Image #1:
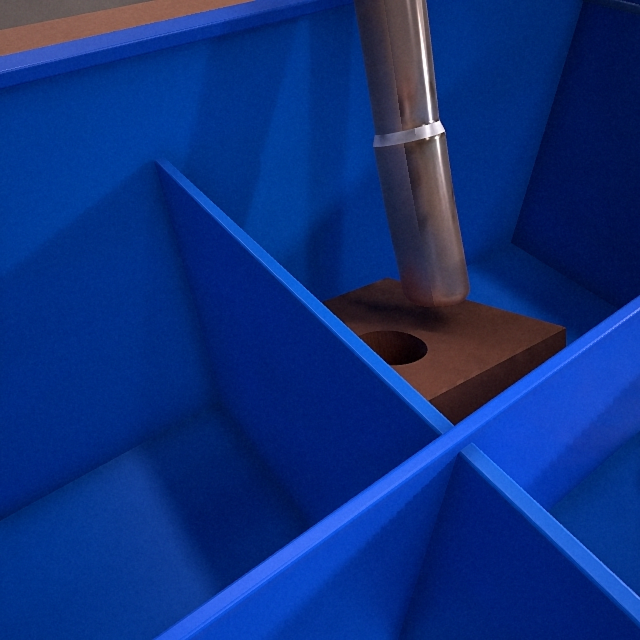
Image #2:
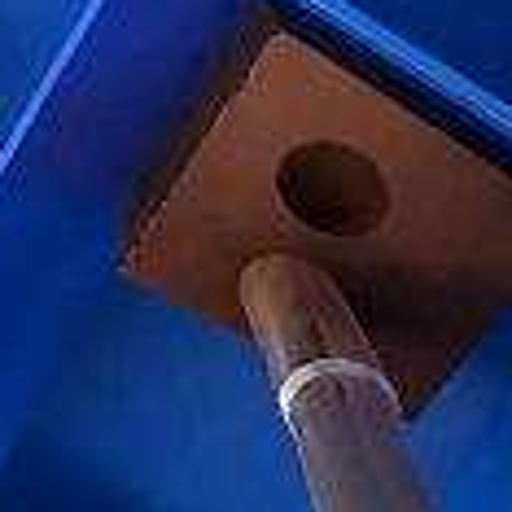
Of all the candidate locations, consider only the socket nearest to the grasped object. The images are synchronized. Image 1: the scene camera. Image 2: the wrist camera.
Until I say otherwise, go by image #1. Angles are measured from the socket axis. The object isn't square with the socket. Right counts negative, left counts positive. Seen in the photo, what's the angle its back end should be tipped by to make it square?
-4°

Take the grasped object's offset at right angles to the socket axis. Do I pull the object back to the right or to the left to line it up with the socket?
left

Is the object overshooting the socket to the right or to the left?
right

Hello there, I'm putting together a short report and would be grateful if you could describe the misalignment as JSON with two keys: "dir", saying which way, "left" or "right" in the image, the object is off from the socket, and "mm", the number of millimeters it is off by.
{"dir": "right", "mm": 14.8}

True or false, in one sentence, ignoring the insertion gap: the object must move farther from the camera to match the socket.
False, it must not move farther from the camera.

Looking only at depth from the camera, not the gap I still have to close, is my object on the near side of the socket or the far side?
It's on the far side.
